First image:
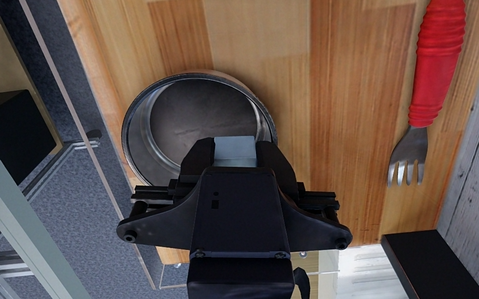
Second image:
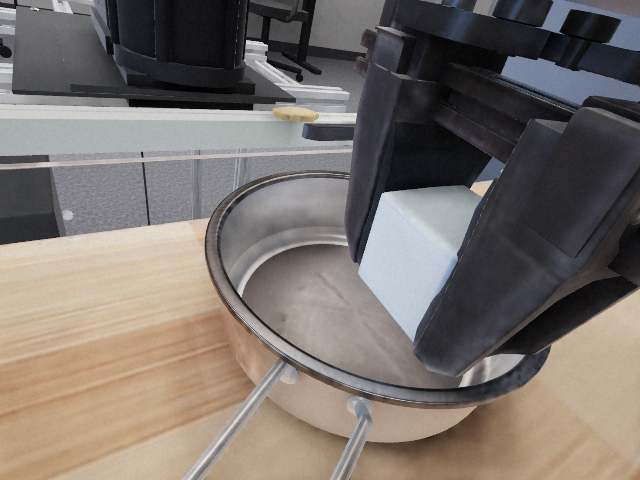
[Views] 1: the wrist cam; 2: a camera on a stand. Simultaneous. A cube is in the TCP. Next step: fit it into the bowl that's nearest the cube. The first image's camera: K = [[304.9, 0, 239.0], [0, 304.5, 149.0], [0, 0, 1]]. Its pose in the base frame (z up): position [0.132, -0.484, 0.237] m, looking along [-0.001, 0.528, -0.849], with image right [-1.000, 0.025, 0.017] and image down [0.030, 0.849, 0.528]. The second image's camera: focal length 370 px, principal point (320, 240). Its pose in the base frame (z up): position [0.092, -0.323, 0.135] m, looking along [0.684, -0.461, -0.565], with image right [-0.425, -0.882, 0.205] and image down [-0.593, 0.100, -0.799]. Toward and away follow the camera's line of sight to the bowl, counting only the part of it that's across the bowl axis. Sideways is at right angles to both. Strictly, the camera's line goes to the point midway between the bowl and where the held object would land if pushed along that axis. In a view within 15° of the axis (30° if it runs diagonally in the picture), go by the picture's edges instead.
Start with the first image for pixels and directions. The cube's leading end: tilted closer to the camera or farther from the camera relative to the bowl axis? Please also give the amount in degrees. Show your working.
Leading end at (235, 152)
10 mm back along its center line: (235, 162)
If it were straight, that would be at (235, 161)
The difference has a component of 0.5 px farther from the camera
At about 1.42 px/mm, that's 0.5 / 1.42 = 0.4 mm
Its tail end leans asin(0.4 / 10) = 2° that way, so its leading end points closer to the camera
Answer: closer, 2°
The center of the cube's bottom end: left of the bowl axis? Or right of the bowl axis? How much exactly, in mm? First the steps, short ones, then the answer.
Leading end at (235, 152), bowl at (200, 149)
Gap along the axis ≈ 2.1 mm
Pushed straight in, it lands at (235, 150)
Its miss has a component of 35.0 px right
Scale that way ≈ 1.63 px/mm
Offset = 35.0 / 1.63 = 21.5 mm
Answer: right, 21.5 mm
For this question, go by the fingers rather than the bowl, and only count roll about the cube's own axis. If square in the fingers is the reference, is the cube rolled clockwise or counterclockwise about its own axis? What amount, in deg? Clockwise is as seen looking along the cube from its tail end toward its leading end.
counterclockwise, 5°
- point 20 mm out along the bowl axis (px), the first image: (196, 168)
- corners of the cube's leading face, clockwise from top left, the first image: (214, 136), (254, 134), (254, 168), (217, 169)
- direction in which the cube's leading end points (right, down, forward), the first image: [0.00, -0.56, 0.83]
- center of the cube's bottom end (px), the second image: (423, 294)
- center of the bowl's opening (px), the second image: (379, 246)
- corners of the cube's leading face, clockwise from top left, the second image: (355, 272), (429, 256), (495, 318), (414, 347)
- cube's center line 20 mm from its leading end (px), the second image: (454, 226)
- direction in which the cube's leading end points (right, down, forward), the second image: [-0.17, 0.80, 0.57]
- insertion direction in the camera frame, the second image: [-0.21, 0.80, 0.56]
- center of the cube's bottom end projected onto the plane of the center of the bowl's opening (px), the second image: (420, 301)
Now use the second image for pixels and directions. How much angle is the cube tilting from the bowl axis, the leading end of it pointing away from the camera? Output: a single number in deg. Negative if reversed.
1
